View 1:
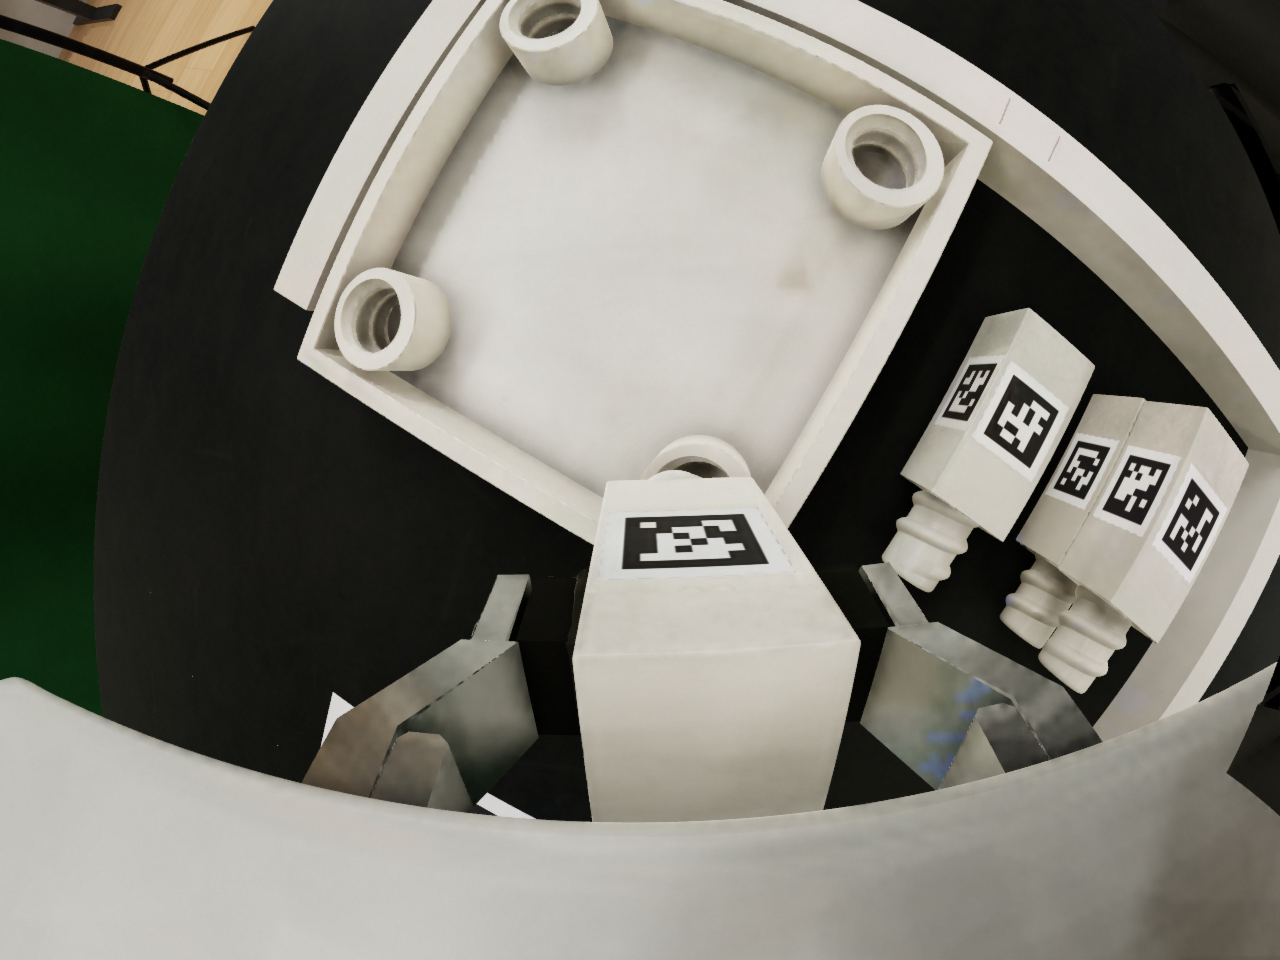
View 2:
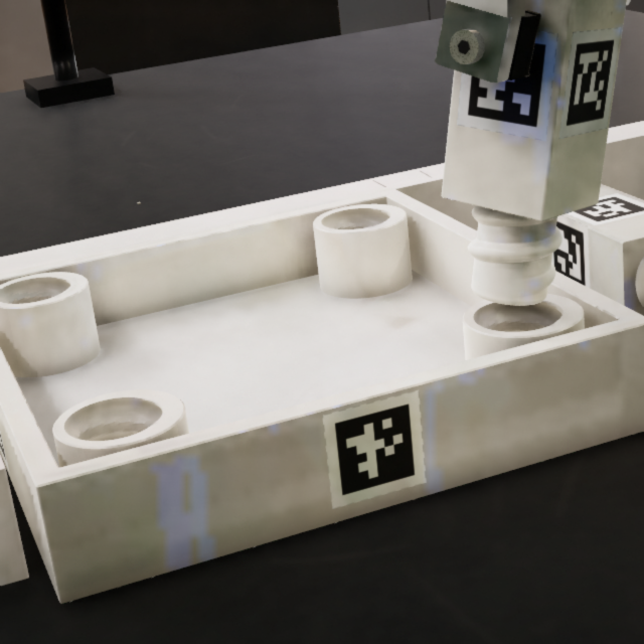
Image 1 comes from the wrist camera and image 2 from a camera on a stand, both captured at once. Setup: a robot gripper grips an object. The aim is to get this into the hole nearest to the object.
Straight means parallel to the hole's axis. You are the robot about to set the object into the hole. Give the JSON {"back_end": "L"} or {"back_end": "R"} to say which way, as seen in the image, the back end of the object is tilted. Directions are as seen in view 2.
{"back_end": "R"}
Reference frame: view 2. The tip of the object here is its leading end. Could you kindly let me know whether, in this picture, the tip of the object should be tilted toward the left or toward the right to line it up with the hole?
The tip should be tilted toward the right.
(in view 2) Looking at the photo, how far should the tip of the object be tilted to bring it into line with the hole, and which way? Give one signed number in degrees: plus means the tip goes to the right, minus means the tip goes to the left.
10°
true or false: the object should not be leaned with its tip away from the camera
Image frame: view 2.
false
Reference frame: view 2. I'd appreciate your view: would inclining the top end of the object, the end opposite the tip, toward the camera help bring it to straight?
Yes
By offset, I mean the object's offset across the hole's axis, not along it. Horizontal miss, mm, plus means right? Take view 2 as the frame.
-2 mm
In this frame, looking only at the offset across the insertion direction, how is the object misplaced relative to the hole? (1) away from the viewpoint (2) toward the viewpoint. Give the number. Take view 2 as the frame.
2
